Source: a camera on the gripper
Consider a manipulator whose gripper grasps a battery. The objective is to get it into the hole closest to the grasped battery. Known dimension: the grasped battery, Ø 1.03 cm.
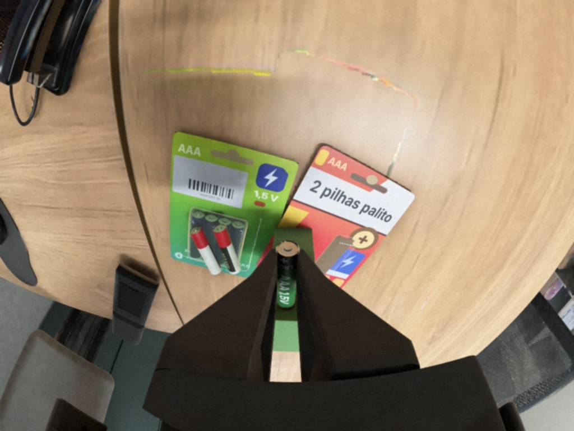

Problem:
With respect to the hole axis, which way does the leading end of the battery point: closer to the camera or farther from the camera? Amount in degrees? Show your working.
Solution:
If it were straight, the battery would be seen about 36° from end-on
It's seen about 31° from end-on
Its tail end leans 36 - 31 = 5° closer to the camera, so its leading end points farther from the camera
Answer: 5 degrees farther
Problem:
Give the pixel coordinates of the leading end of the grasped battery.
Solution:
(285, 300)
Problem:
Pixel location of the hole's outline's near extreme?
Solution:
(285, 310)
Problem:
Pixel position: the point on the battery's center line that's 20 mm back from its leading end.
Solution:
(286, 280)
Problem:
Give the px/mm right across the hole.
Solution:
1.8
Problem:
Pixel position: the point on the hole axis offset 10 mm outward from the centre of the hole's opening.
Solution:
(287, 290)
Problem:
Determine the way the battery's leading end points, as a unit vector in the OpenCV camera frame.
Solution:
[-0.02, 0.77, 0.64]
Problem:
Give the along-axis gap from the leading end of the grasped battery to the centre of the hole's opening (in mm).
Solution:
0.5
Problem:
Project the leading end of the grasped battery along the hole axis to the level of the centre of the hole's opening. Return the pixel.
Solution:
(285, 301)
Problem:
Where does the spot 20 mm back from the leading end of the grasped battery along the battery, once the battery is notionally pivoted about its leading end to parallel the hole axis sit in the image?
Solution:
(287, 277)
